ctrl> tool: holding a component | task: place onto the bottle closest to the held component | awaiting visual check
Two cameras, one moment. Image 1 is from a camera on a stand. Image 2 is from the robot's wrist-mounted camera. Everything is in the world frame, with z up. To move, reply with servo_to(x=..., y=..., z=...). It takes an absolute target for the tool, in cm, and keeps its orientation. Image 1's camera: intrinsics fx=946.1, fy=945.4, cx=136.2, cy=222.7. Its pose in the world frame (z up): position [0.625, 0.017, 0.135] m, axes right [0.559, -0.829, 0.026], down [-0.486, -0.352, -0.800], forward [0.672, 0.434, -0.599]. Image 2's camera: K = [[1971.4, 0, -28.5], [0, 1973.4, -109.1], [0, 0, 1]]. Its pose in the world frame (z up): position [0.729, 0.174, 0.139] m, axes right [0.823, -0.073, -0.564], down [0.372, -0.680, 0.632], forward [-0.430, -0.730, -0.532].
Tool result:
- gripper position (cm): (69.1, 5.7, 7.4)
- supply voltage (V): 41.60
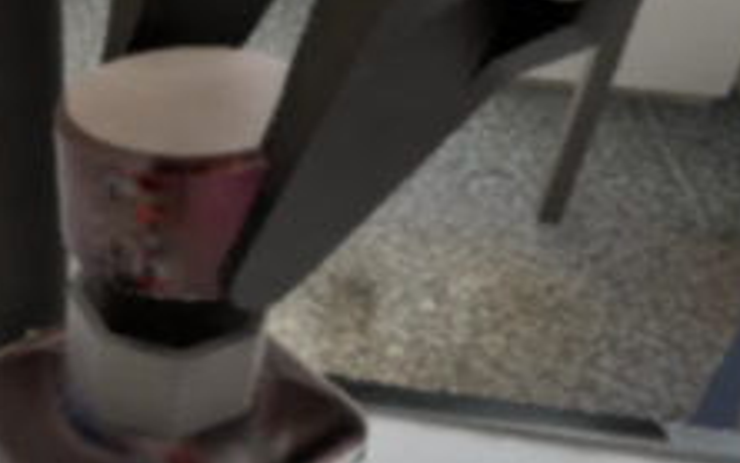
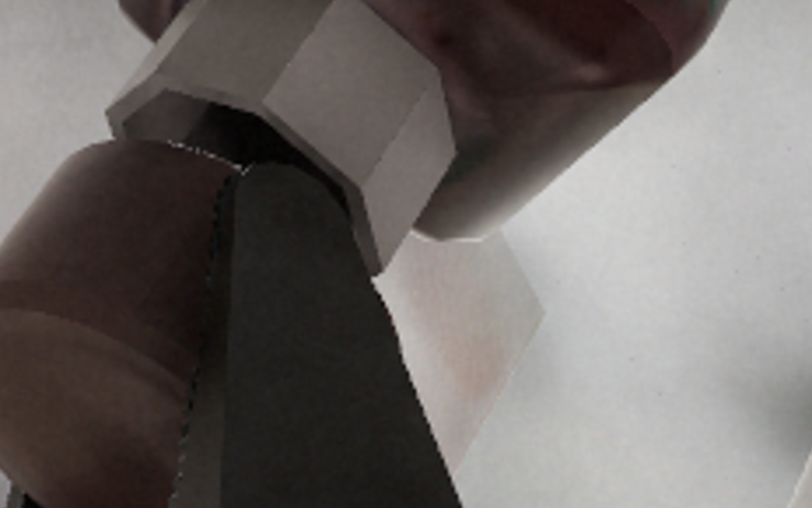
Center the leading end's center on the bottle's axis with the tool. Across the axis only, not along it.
servo_to(x=68.9, y=5.8, z=7.4)

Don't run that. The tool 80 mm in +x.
servo_to(x=77.1, y=5.7, z=7.4)
